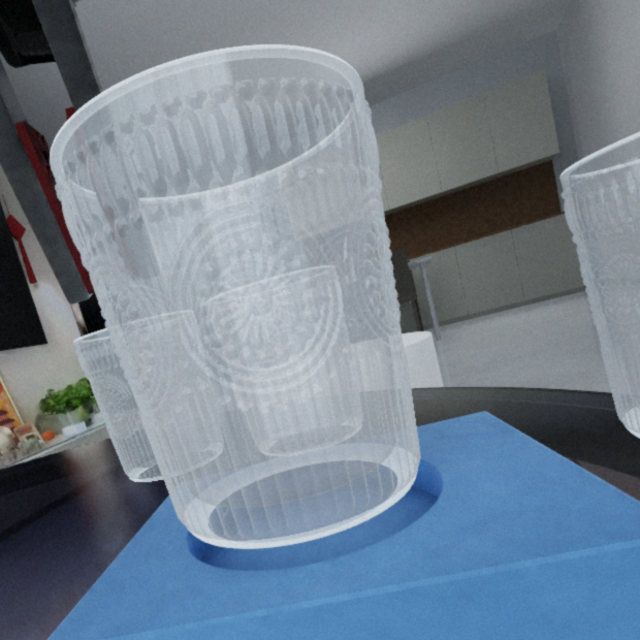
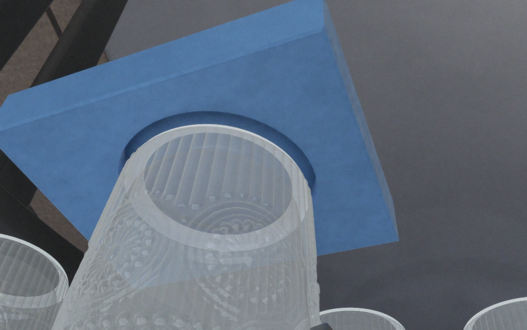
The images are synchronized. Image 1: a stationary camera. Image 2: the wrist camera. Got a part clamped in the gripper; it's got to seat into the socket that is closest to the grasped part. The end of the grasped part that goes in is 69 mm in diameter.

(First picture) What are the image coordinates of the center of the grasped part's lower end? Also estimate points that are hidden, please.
(301, 495)
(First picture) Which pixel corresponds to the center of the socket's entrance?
(310, 499)
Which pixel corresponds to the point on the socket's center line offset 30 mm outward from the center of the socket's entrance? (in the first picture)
(283, 400)
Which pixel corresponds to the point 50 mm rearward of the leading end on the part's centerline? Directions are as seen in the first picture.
(256, 322)
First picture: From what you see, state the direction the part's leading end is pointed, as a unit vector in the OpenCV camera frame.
[0.25, 0.96, 0.13]
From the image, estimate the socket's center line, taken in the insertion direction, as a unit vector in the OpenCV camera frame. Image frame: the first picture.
[0.26, 0.96, 0.14]
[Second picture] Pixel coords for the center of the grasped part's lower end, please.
(218, 188)
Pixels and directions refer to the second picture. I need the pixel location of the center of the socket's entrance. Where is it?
(217, 188)
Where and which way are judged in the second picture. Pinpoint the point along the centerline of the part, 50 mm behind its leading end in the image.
(196, 310)
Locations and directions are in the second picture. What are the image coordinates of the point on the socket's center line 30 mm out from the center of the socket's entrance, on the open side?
(206, 254)
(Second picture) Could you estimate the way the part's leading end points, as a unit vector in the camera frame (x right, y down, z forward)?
[0.07, -0.70, 0.71]
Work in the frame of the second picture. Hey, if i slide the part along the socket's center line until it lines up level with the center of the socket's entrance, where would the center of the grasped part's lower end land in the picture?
(219, 182)
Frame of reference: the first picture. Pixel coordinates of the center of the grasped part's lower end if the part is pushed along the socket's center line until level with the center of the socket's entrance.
(303, 504)
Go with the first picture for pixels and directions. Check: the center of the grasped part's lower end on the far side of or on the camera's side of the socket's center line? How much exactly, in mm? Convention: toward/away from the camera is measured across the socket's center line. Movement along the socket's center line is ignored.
Camera's side, 3 mm
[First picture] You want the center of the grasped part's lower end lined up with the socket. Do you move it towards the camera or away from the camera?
Away
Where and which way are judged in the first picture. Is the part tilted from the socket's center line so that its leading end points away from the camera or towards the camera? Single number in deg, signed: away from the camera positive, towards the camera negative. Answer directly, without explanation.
0
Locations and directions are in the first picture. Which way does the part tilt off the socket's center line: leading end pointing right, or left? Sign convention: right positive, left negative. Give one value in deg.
-1
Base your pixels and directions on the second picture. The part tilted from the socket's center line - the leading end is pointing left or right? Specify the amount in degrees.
Right, 1 degree
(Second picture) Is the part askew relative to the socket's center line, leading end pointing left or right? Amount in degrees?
Right, 1 degree
